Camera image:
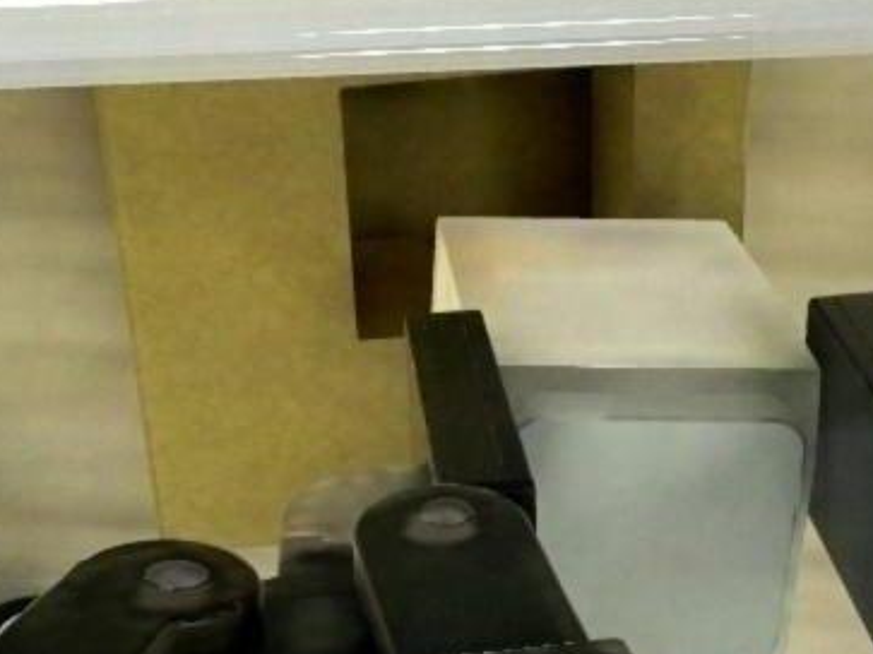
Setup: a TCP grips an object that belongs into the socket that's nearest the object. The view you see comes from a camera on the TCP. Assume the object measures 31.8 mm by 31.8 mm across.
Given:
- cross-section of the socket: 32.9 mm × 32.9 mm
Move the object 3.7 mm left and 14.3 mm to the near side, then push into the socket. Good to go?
Not yet. Tilt the object's rear end 6 deg to the far side, pivoting on its leading end. Roll it 6 deg counterclockwise, as seen from its rear end. Then make that move, and guide it straight in.

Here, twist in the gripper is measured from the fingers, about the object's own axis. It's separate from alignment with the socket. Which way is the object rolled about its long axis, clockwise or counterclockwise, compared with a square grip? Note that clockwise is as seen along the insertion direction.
clockwise

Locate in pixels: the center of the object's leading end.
(569, 349)

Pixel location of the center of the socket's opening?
(490, 207)

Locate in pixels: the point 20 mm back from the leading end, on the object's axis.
(600, 430)

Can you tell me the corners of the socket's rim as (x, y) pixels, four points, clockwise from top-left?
(339, 87), (635, 61), (631, 317), (357, 340)

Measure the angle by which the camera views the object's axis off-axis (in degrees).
27

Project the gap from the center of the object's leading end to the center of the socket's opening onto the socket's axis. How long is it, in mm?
11.6 mm

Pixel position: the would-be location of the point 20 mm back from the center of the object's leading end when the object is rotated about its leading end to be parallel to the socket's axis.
(602, 448)

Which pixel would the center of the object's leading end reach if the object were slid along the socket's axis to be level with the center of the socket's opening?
(553, 299)
